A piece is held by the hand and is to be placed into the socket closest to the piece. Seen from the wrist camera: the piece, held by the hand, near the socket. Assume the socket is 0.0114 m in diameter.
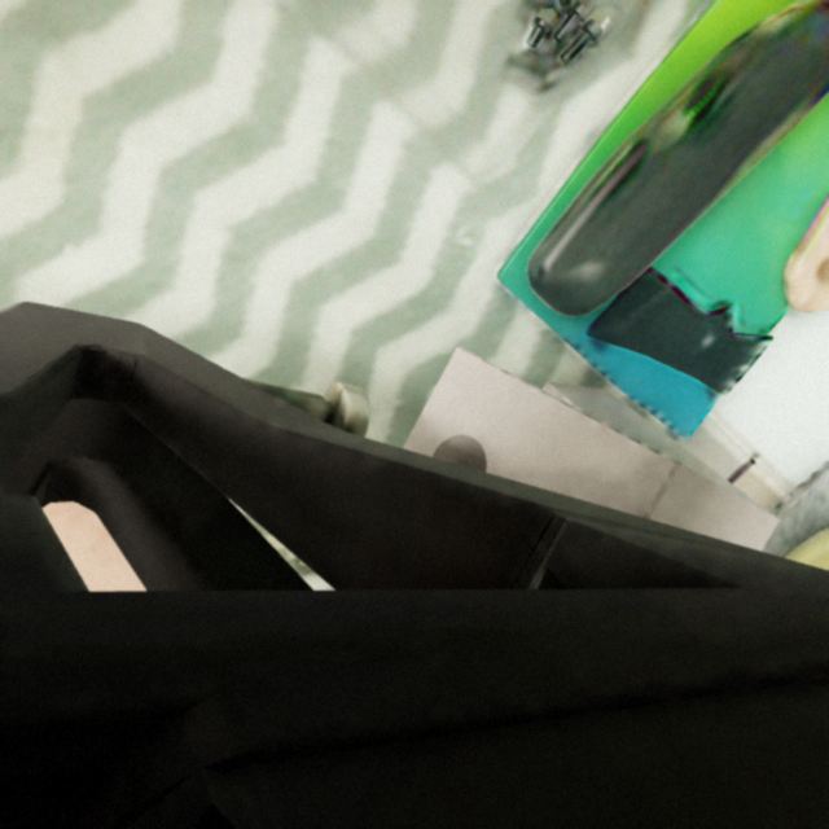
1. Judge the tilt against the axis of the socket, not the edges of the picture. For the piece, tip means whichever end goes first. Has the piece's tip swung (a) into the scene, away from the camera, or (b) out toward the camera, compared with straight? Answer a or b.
b
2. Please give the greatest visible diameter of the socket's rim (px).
70 px
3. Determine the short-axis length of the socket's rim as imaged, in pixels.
56 px
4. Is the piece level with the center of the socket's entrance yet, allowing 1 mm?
no
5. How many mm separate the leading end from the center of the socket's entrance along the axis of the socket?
24.5 mm
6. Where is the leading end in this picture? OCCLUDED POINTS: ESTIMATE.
(356, 423)
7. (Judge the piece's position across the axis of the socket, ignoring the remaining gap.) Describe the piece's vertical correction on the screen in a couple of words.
Move it down
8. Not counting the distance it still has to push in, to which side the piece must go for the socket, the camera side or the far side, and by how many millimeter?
To the camera side, 0.8 mm.
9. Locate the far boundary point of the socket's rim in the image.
(430, 459)
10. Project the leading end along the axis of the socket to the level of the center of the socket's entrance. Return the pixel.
(456, 458)
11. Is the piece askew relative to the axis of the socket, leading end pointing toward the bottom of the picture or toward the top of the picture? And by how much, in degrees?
up, 7°
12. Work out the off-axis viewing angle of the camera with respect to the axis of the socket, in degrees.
36°
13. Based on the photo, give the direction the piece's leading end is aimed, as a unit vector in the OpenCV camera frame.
[0.84, 0.18, 0.51]
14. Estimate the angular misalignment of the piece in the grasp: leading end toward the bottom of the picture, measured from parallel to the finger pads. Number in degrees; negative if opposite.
0
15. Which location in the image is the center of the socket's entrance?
(456, 468)
